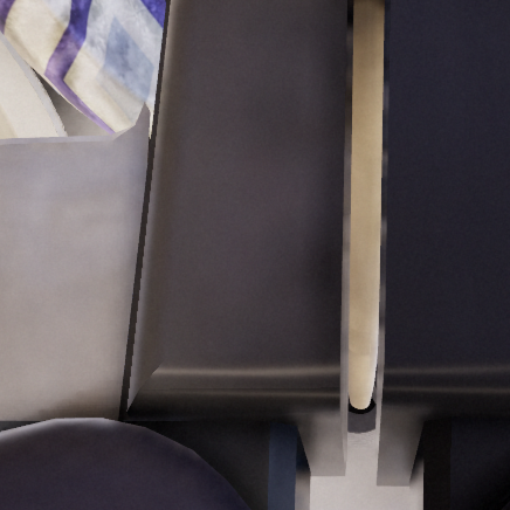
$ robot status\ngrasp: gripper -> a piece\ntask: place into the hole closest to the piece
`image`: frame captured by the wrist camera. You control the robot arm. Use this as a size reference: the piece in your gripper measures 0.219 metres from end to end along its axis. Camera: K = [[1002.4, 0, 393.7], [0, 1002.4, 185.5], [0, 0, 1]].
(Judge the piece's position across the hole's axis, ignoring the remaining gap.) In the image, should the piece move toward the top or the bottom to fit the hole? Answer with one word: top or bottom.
top
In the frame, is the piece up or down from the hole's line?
It's down from the line in the frame.
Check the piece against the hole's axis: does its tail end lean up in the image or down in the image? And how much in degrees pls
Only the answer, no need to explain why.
0.7° down
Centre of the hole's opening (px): (358, 395)
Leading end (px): (360, 401)
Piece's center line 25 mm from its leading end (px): (360, 376)
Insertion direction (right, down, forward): [-0.04, 0.38, 0.92]
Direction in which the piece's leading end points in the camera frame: [-0.04, 0.37, 0.93]
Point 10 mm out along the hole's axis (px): (358, 386)
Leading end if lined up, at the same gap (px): (358, 389)
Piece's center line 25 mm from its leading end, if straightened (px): (361, 375)
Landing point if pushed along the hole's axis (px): (359, 407)
